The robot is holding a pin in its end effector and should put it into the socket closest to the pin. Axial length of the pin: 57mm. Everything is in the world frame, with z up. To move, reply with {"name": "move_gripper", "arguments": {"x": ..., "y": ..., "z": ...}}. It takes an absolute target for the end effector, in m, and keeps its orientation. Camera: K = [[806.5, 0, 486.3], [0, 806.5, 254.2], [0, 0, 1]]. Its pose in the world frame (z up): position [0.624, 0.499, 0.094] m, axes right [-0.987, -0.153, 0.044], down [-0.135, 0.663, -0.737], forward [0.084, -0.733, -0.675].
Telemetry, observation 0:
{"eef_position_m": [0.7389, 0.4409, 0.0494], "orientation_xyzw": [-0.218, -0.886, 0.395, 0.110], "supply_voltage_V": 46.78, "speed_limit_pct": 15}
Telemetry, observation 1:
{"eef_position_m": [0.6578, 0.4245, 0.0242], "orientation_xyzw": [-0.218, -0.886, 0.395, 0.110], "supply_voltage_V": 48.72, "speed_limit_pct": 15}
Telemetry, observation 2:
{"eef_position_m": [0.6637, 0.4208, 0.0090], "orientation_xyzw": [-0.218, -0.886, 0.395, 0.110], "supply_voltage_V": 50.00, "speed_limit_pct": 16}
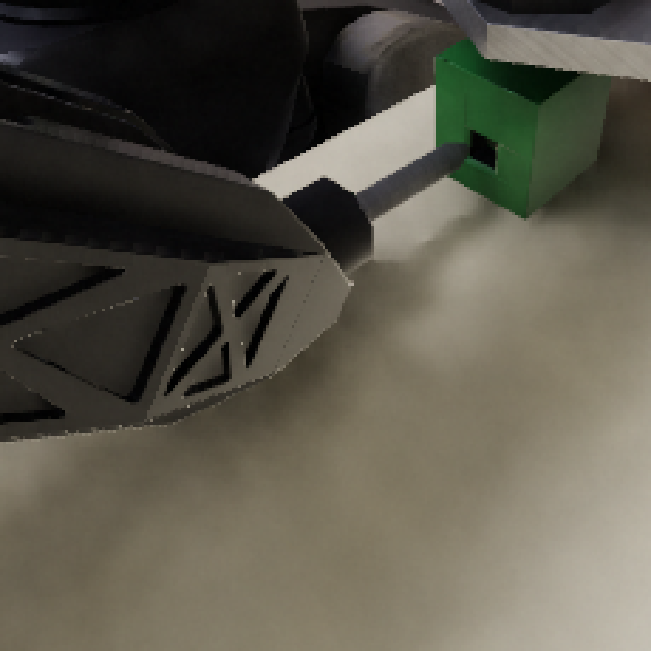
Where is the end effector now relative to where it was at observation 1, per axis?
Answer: [0.0059, -0.0037, -0.0152]
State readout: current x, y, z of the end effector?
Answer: [0.6637, 0.4208, 0.0090]
